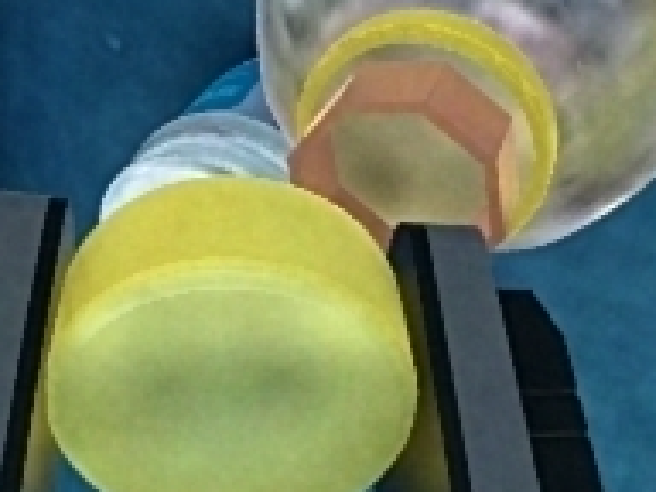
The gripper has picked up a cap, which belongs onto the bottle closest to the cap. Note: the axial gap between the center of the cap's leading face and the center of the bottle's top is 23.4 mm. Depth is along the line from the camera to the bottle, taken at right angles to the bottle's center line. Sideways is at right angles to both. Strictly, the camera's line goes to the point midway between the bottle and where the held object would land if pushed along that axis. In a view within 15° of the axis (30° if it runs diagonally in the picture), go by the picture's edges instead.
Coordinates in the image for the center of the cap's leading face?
(230,311)
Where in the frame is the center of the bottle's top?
(394,199)
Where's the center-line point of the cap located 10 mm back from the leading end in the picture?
(230,388)
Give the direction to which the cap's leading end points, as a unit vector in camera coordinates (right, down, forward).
[-0.09, -0.44, 0.89]
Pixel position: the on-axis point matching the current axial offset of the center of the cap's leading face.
(323,336)
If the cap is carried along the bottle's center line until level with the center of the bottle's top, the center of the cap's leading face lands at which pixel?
(316,180)
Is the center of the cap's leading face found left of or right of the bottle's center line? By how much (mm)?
8.0 mm left
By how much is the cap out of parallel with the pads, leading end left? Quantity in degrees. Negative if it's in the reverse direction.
-1
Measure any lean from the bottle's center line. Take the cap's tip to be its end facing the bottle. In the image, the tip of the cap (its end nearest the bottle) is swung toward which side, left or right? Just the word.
left
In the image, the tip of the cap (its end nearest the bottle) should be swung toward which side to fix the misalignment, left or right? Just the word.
right
